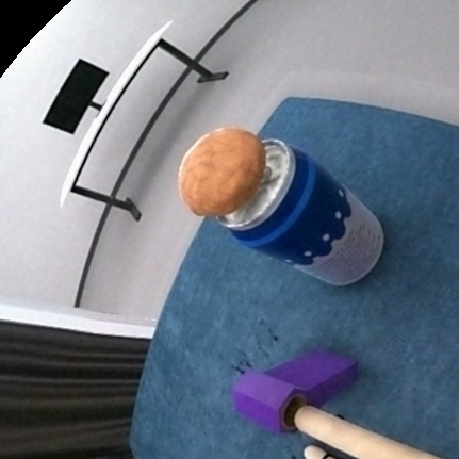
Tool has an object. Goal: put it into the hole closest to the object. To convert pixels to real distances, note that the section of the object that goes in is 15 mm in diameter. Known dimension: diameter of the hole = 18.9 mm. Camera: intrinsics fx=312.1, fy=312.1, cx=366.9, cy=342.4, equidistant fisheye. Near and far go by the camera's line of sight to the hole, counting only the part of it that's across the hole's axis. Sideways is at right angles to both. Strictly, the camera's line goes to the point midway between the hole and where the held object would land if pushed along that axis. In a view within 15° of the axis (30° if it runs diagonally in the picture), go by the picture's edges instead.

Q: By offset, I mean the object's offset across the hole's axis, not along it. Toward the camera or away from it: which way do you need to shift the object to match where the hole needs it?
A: Toward
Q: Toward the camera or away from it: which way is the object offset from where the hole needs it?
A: Away
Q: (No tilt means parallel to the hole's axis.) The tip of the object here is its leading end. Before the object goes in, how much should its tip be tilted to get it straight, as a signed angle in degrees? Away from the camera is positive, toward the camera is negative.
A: -5°
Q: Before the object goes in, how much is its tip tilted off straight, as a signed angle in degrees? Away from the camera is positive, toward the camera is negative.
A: +5°
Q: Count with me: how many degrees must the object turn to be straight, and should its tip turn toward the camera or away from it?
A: 5 degrees, toward the camera.
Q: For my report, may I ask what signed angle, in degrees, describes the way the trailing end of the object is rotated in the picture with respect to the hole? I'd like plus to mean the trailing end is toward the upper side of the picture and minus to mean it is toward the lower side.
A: -2°
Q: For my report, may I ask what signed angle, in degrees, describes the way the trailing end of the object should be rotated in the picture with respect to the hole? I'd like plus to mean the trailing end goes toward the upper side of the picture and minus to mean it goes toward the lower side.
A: +2°
